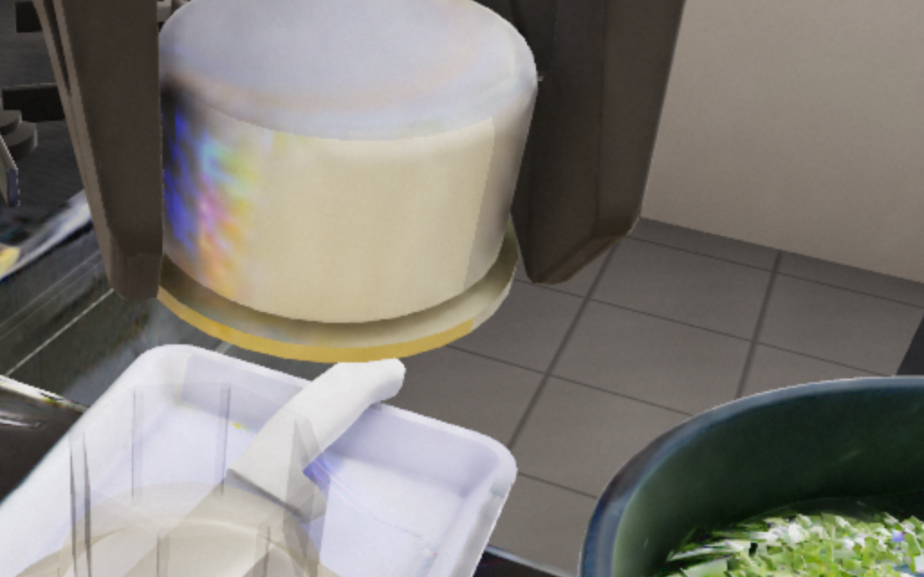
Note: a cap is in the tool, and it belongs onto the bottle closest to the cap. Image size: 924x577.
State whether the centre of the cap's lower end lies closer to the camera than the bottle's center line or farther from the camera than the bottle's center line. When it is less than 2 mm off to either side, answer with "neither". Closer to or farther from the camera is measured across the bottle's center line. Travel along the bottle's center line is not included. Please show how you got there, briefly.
Lower end at [321, 243], bottle at [197, 453]
Gap along the axis ≈ 21.3 mm
Pushed straight on, it lands at [298, 440]
Its miss has a component of 21.2 px farther from the camera
Scale that way ≈ 6.21 px/mm
Offset = 21.2 / 6.21 = 3.4 mm
=> Farther

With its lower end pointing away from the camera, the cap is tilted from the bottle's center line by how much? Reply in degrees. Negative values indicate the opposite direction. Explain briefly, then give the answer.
If it were straight, the cap would be seen about 63° from end-on
It's seen about 57° from end-on
Its rear end leans 63 - 57 = 6° closer to the camera, so its lower end points farther from the camera
=> +6

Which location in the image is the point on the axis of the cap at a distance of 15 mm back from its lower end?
[339, 81]

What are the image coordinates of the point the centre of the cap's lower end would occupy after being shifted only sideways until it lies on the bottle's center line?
[209, 253]

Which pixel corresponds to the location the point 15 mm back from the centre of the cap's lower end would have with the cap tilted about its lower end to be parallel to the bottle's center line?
[342, 72]
